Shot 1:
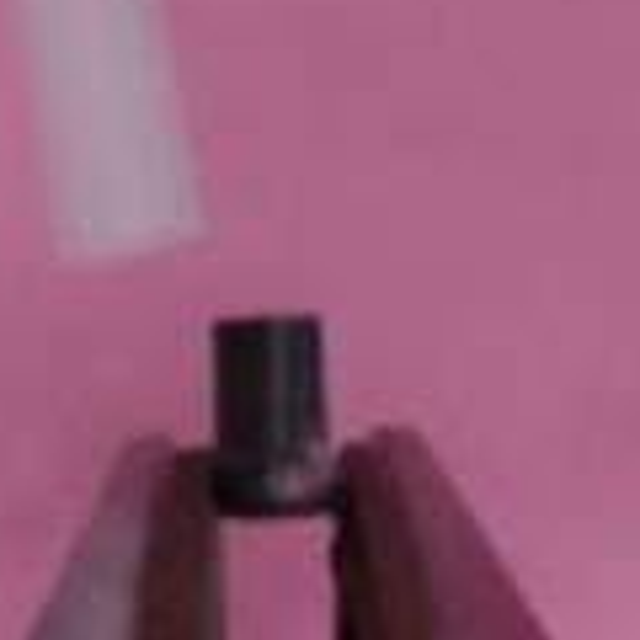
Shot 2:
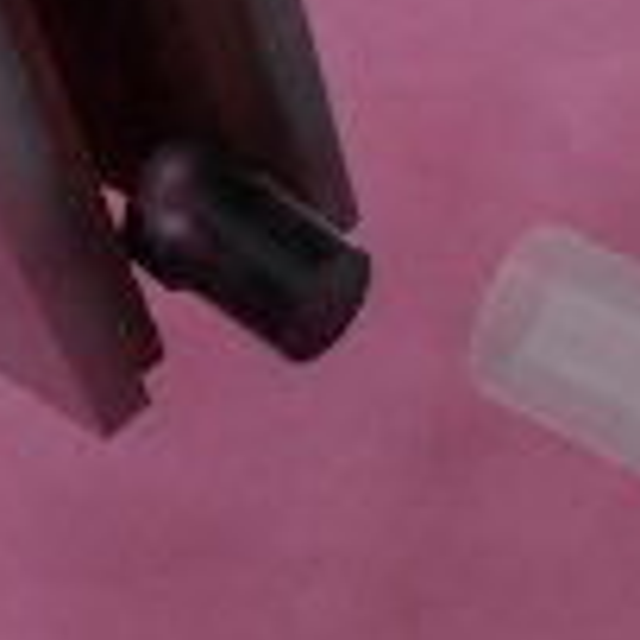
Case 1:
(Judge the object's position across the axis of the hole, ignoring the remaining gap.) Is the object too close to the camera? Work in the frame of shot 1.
Yes.

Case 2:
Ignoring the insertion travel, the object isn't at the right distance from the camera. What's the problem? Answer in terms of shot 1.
It's too close to the camera.

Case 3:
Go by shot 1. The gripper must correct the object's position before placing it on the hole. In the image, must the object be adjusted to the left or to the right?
To the left

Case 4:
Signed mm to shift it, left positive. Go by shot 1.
7.2 mm

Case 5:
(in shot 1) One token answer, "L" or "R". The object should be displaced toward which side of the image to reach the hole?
L

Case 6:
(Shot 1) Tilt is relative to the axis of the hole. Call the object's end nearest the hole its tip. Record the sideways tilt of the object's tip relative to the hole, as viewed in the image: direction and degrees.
Right, 9°
